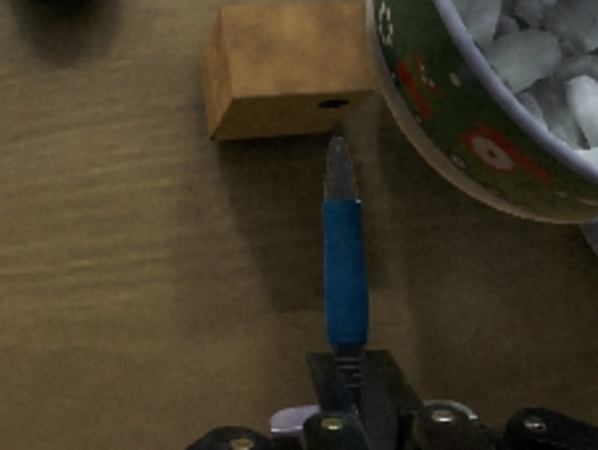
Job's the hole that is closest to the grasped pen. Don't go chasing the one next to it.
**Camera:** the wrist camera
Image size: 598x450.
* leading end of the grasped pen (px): (337, 139)
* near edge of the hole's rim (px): (332, 99)
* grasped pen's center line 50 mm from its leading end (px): (345, 329)
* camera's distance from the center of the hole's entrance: 18.4 cm
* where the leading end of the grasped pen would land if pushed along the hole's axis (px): (331, 97)
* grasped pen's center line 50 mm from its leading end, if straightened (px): (363, 328)
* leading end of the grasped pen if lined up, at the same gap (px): (339, 144)
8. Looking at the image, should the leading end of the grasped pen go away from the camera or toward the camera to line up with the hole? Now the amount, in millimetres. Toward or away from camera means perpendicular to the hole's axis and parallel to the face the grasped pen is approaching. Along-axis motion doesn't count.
Can't tell exactly from this view: probably between 5 mm away and 18 mm away. A closer look or another angle would help.
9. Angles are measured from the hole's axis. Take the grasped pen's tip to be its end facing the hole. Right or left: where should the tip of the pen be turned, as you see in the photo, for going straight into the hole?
left
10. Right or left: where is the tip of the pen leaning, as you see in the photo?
right
